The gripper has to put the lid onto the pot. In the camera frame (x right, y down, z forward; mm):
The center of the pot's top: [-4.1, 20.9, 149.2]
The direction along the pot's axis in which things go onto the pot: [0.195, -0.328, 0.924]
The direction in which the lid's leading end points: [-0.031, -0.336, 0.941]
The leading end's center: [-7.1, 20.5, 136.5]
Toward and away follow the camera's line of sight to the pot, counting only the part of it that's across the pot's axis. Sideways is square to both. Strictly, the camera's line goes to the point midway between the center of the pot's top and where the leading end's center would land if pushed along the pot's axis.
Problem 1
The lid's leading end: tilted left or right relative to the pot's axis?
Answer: Left
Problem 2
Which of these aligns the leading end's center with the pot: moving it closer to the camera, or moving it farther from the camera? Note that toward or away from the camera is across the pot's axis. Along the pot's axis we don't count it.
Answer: Farther
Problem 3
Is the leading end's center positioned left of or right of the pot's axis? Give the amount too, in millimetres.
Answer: Left, 2.5 mm
